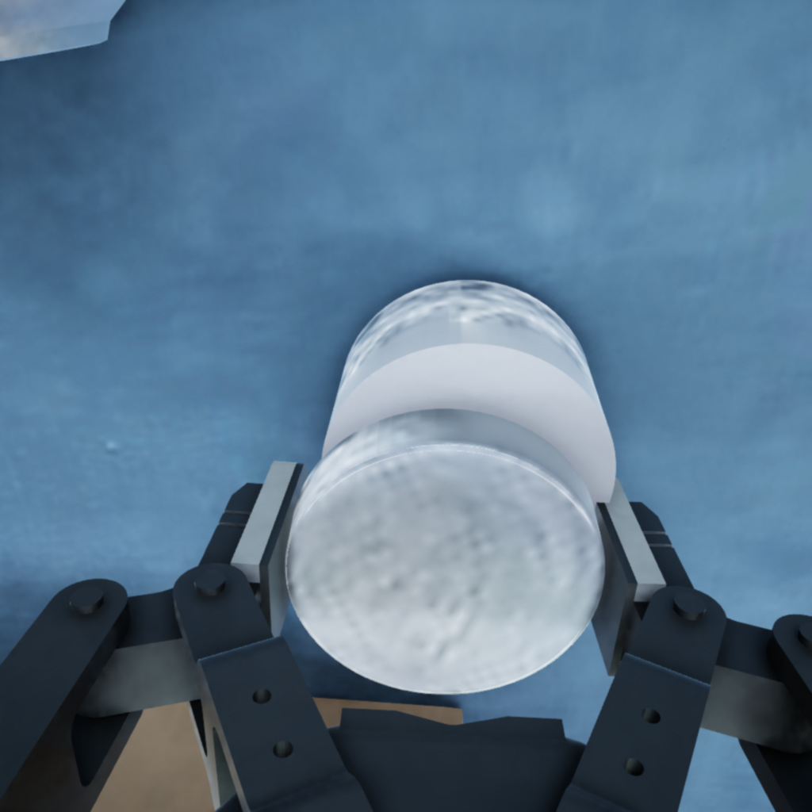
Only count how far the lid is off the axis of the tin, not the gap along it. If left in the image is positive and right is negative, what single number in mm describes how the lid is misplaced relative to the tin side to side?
+5 mm
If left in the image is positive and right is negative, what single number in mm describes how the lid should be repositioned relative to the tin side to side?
-5 mm
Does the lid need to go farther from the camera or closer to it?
Closer to the camera, by 13 mm.
